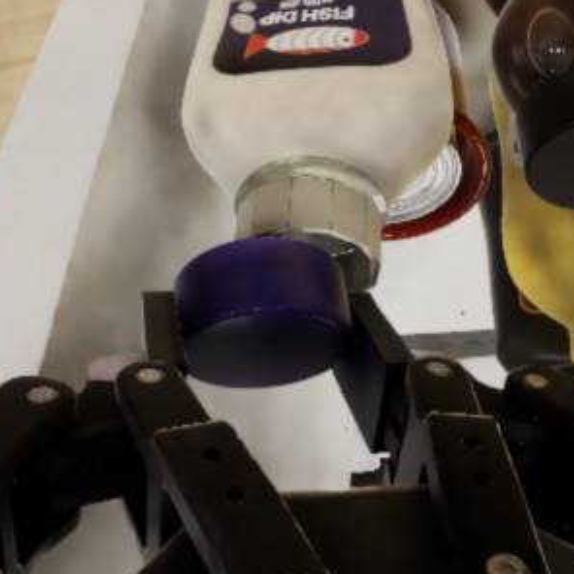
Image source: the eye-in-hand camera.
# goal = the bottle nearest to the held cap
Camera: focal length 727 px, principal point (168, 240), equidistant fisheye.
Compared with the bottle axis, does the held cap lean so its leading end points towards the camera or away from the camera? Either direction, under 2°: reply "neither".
neither
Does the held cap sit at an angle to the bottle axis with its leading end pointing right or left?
Left
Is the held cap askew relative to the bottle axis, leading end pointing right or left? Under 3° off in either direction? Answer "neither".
Left
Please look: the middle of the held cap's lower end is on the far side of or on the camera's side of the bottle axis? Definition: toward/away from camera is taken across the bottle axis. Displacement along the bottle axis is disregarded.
Camera's side
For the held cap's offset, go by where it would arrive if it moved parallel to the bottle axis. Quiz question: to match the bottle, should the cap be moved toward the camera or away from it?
Away from it
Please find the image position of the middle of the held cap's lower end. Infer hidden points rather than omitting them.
(256, 286)
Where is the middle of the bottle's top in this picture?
(305, 269)
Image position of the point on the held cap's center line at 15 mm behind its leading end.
(262, 344)
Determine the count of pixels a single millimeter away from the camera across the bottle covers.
2.1
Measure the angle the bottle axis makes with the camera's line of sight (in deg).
59.4°
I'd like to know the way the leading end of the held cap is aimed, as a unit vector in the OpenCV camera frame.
[-0.03, -0.83, 0.56]
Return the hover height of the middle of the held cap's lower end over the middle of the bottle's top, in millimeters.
7.2 mm
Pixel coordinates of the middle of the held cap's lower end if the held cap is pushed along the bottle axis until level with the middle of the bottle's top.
(259, 259)
